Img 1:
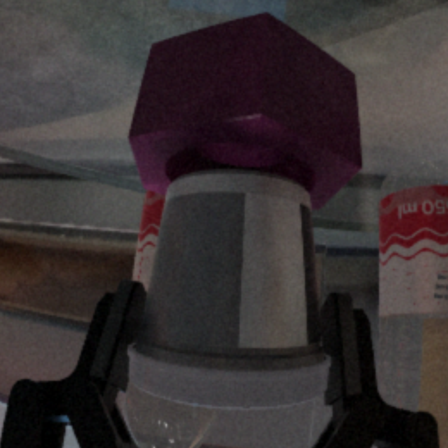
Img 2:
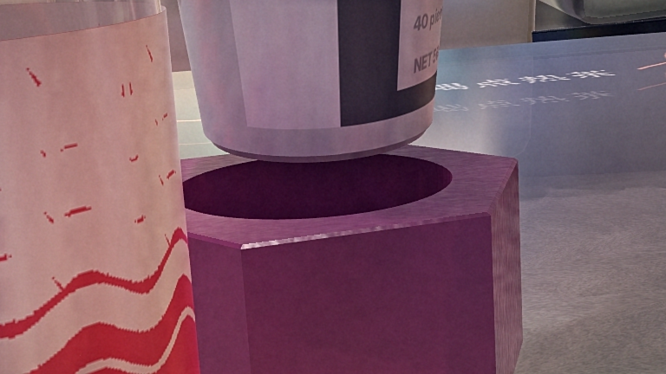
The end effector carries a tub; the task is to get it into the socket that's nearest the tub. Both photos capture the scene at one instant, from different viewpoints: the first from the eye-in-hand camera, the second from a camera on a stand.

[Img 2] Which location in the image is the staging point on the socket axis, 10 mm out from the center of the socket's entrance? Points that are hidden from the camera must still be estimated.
(309, 138)
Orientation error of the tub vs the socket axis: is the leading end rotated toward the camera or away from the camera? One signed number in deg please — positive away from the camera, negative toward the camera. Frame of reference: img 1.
-5
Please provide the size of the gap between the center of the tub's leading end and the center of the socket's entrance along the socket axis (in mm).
9.7 mm
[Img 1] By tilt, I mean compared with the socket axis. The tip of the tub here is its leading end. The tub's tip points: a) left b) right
a
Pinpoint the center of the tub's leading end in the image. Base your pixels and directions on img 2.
(318, 129)
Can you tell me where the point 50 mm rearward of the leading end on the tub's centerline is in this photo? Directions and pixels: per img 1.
(230, 330)
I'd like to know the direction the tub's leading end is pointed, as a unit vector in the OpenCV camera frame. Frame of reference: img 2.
[0.05, 0.94, 0.32]
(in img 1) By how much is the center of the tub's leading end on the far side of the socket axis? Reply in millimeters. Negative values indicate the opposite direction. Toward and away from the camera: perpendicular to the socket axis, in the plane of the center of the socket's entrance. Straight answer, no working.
-11.6
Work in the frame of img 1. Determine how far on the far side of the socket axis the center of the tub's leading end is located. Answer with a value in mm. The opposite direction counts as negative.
-11.6
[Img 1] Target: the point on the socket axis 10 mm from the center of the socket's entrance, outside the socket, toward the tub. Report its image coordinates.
(237, 202)
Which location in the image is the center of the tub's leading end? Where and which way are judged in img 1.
(238, 191)
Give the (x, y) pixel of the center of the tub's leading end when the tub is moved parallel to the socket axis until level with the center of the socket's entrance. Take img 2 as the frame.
(321, 170)
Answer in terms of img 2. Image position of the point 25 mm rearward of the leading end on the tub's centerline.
(312, 20)
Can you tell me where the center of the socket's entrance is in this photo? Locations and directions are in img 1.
(239, 179)
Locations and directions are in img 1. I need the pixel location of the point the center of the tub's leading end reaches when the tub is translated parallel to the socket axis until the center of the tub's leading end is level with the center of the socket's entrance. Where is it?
(240, 167)
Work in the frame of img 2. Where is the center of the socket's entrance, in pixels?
(312, 182)
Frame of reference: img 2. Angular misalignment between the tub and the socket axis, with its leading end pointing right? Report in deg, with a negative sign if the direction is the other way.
-1
